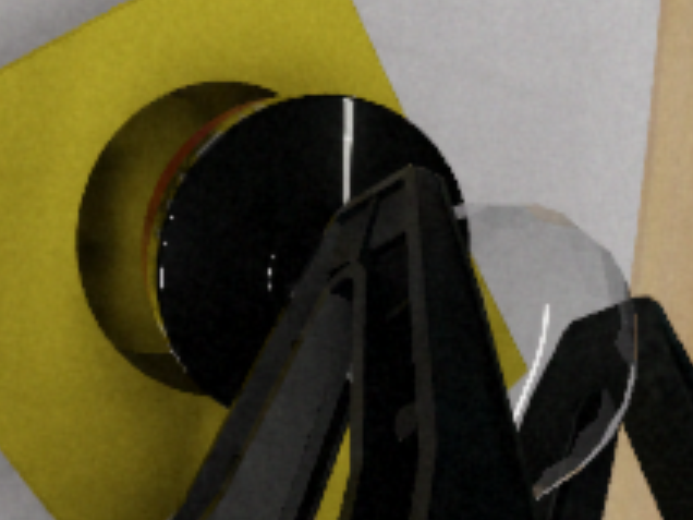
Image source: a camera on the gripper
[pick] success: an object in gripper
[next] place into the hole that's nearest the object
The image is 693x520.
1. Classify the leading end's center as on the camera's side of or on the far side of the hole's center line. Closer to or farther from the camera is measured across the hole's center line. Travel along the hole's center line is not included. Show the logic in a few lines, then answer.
Leading end at (286, 246), hole at (230, 240)
Gap along the axis ≈ 5.1 mm
Pushed straight in, it lands at (273, 244)
Its miss has a component of 42.5 px away from the camera
Scale that way ≈ 5.35 px/mm
Offset = 42.5 / 5.35 = 7.9 mm
=> Far side
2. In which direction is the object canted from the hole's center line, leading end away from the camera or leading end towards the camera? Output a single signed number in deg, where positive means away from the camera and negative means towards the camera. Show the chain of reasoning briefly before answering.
If it were straight, the object would be seen about 28° from end-on
It's seen about 25° from end-on
Its tail end leans 28 - 25 = 3° towards the camera, so its leading end points away from the camera
=> +3
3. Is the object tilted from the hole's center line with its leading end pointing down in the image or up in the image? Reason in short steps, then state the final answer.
Leading end at (286, 246)
50 mm back along its center line: (450, 334)
If it were straight, that would be at (481, 280)
The difference has a component of 58.5 px down in the image
At about 8.48 px/mm, that's 58.5 / 8.48 = 6.9 mm
Its tail end leans asin(6.9 / 50) = 8° that way, so its leading end points up in the image
=> Up
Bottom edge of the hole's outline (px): (204, 396)
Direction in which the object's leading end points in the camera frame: [-0.58, -0.07, 0.81]
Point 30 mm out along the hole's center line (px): (318, 258)
